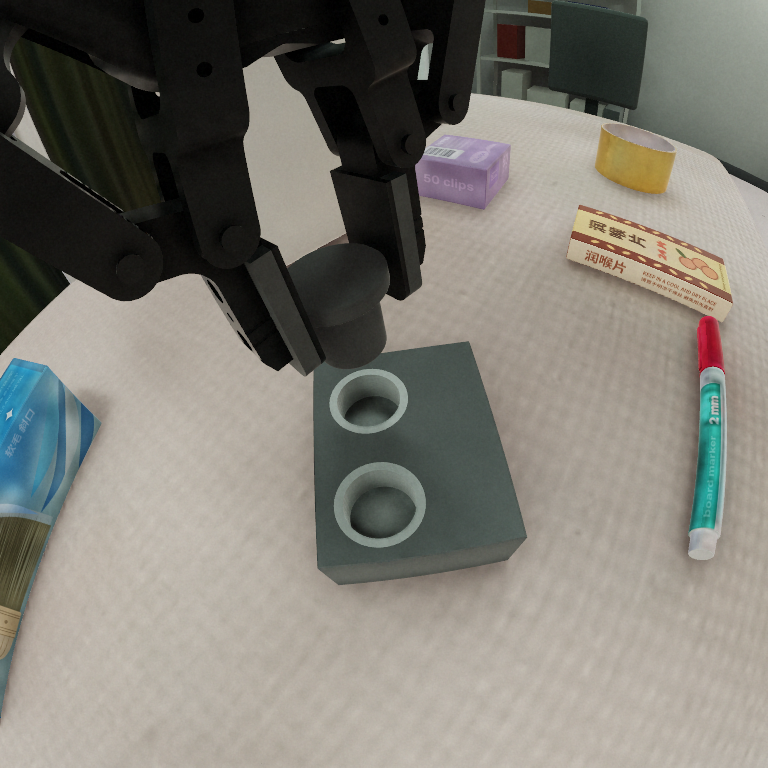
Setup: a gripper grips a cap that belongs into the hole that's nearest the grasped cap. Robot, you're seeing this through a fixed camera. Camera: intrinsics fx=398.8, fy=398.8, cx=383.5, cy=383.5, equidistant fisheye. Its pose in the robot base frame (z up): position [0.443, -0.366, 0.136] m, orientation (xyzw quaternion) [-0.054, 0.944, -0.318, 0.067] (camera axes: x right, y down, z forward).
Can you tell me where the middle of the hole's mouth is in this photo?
[368, 399]
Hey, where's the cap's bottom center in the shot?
[353, 344]
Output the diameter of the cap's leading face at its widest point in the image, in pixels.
69 px
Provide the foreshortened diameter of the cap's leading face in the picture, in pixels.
47 px
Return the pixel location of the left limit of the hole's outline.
[337, 406]
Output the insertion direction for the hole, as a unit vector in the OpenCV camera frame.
[0.09, 0.61, 0.79]
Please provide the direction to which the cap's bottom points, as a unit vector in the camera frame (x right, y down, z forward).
[0.18, 0.61, 0.77]
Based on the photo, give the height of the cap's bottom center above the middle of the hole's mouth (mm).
31.6 mm
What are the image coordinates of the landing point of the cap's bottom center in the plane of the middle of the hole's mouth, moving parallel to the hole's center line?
[366, 403]
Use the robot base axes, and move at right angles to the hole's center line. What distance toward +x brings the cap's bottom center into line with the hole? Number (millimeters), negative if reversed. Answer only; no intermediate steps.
-0.3
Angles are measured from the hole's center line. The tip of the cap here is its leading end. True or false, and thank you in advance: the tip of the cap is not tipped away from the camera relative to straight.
True
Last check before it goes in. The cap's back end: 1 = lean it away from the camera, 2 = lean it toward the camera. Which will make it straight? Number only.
2
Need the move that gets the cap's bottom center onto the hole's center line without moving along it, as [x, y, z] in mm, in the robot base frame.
[-0.3, -2.0, 0.0]
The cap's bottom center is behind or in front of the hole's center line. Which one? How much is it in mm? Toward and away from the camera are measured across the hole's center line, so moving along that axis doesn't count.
In front, 1.7 mm
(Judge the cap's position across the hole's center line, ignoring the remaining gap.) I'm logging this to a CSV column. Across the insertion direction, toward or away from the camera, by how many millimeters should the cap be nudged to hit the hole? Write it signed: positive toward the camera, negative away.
-1.7
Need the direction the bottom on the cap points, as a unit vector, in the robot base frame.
[-0.08, 0.00, -1.00]
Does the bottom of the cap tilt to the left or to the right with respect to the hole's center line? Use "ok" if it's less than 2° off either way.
Right
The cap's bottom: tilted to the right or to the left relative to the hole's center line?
Right
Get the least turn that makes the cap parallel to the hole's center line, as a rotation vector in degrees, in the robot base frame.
[0, -5, 0]
